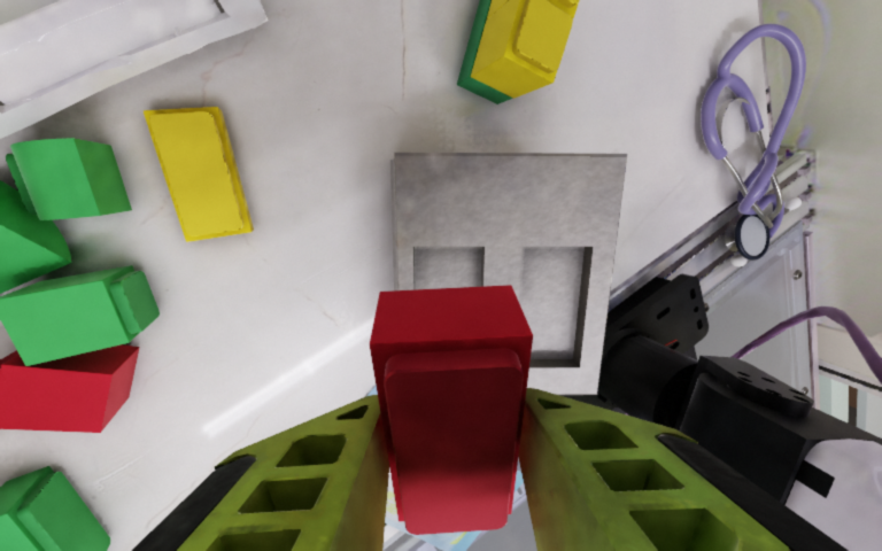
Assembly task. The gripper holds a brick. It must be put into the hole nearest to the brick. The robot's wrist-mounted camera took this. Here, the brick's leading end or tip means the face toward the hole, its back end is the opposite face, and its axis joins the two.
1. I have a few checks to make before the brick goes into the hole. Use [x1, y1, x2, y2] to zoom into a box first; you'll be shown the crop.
[200, 120, 600, 520]
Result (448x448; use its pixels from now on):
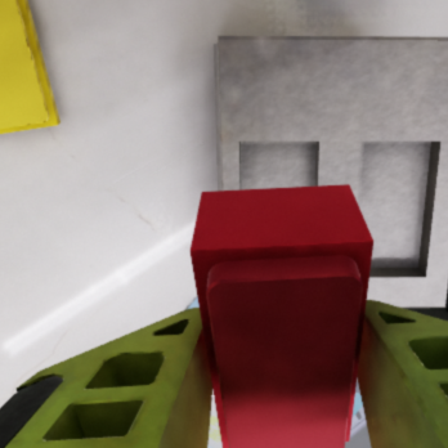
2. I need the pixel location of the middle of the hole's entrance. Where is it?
(278, 212)
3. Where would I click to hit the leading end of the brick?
(278, 296)
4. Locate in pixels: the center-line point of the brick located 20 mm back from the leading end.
(285, 368)
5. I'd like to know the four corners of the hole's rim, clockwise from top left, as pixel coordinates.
(239, 141), (319, 141), (314, 277), (241, 278)
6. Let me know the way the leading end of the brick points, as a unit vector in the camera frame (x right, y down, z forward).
[-0.05, -0.49, 0.87]
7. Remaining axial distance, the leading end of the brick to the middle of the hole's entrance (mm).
88.0 mm
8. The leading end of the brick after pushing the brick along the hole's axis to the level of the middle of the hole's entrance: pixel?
(271, 193)
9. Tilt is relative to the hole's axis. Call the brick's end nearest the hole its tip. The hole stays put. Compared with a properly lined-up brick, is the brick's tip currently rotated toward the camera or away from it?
The tip is rotated 15° toward the camera.
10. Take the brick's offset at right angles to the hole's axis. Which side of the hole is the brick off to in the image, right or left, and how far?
Left, 2.4 mm
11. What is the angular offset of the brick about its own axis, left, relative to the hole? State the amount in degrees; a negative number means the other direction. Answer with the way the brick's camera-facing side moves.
2
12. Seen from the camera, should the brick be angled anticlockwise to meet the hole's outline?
No
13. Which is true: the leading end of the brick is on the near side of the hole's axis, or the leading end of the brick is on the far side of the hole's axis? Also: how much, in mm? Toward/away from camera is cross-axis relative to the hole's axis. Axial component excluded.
Near side, 9.8 mm
